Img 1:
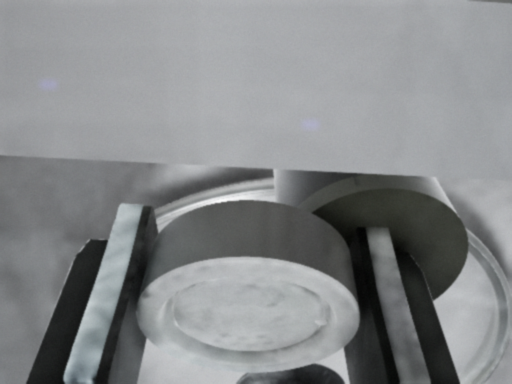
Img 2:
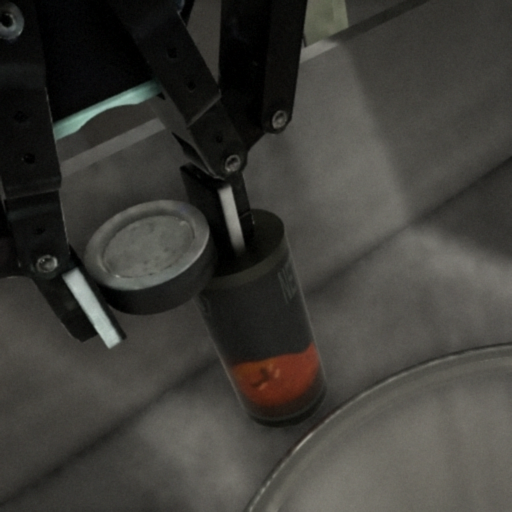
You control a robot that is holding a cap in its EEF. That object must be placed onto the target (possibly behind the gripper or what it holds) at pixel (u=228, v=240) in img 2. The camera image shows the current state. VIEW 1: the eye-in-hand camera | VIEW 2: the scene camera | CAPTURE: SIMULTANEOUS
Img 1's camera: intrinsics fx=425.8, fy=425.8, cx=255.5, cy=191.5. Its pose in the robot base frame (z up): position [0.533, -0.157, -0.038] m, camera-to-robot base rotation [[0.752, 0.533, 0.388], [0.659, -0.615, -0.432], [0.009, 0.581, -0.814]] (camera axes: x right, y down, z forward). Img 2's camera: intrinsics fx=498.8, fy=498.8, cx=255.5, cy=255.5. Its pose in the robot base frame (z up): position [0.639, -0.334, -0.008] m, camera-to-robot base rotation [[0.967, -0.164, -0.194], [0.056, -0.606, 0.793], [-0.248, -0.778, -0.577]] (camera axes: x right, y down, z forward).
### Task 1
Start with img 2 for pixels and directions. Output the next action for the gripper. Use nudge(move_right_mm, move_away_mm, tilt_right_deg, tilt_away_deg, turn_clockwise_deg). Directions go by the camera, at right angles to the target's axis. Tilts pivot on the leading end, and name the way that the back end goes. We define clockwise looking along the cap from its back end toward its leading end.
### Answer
nudge(25.9, 5.9, -2, 9, 0)
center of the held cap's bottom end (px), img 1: (250, 268)
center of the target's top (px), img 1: (372, 264)
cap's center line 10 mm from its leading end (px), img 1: (249, 313)
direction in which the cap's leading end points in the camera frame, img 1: [0.01, -0.70, 0.71]
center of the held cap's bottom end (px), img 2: (158, 267)
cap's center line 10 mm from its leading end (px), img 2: (149, 246)
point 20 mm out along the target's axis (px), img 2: (212, 192)
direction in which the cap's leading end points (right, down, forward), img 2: [0.17, 0.70, 0.69]
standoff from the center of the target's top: 4 mm
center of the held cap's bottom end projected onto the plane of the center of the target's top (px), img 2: (162, 276)
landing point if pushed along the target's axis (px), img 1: (250, 254)

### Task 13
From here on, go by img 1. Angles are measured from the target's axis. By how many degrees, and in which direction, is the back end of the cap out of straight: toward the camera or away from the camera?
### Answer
9°, away from the camera

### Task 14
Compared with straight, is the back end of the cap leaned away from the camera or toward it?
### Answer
Away from the camera
